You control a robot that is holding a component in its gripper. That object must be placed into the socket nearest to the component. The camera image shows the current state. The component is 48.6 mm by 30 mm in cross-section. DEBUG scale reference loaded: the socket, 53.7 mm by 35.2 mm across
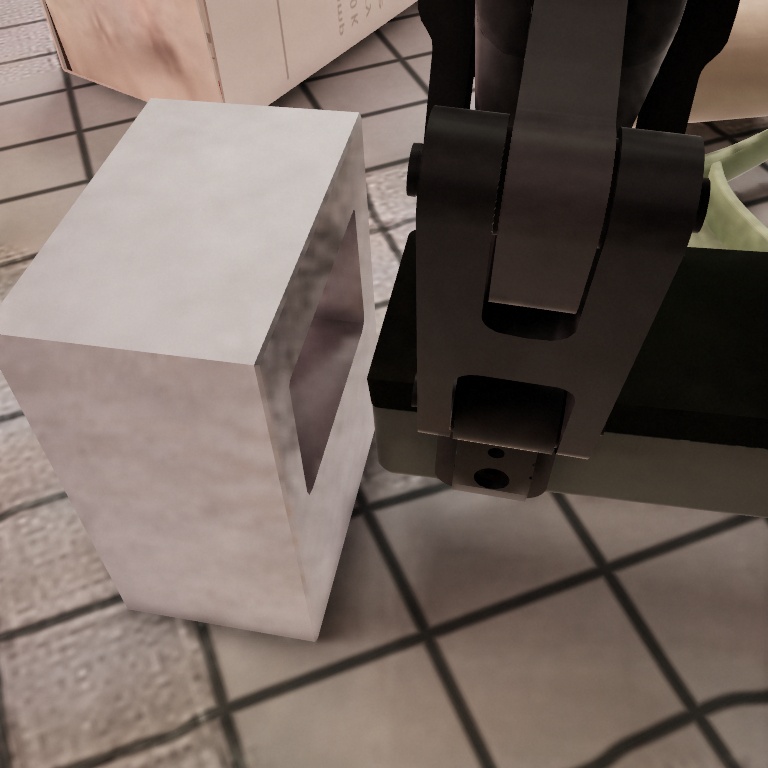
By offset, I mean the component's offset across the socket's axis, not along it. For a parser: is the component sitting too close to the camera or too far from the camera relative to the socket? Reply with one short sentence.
It is too far from the camera.
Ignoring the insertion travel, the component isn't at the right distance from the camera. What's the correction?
Bring it closer to the camera.
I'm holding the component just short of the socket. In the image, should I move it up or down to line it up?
down
